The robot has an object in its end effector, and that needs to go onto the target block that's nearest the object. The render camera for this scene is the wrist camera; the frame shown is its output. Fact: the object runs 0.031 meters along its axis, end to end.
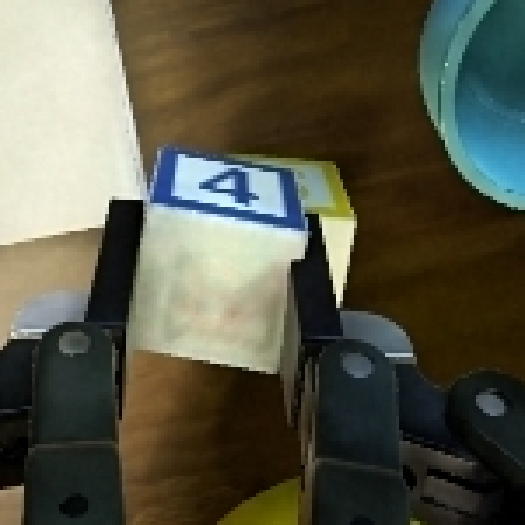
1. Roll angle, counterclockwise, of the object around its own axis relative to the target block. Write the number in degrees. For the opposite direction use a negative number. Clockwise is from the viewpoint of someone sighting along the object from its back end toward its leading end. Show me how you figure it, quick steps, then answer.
Across its leading end, its midline runs from [148, 208] to [282, 231]
Matched to the target block, that would run from [148, 212] to [283, 227]
So it's rolled about 4° clockwise
So: -4
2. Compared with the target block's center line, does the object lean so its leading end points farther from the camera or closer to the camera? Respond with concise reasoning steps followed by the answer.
Leading end at [215, 219]
30 mm back along its center line: [216, 289]
If it were straight, that would be at [220, 300]
The difference has a component of 11.1 px closer to the camera
At about 4.71 px/mm, that's 11.1 / 4.71 = 2.4 mm
Its back end leans asin(2.4 / 30) = 5° that way, so its leading end points farther from the camera
So: Farther
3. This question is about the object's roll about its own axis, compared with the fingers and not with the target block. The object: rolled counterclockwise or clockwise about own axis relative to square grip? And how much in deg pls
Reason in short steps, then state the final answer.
Across its leading end, its midline runs from [148, 208] to [282, 231]
Square in the fingers, that would run from [148, 214] to [283, 224]
So it's rolled about 6° clockwise
So: Clockwise, 6 degrees
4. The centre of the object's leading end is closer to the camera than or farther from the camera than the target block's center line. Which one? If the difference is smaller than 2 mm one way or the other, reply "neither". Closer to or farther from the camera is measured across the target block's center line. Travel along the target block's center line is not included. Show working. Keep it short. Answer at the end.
Leading end at [215, 219], target block at [283, 271]
Gap along the axis ≈ 2.3 mm
Pushed straight on, it lands at [215, 214]
Its miss has a component of 64.3 px closer to the camera
Scale that way ≈ 3.94 px/mm
Offset = 64.3 / 3.94 = 16.3 mm
So: Closer
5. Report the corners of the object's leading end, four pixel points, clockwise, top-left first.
[160, 143], [296, 167], [269, 293], [138, 270]
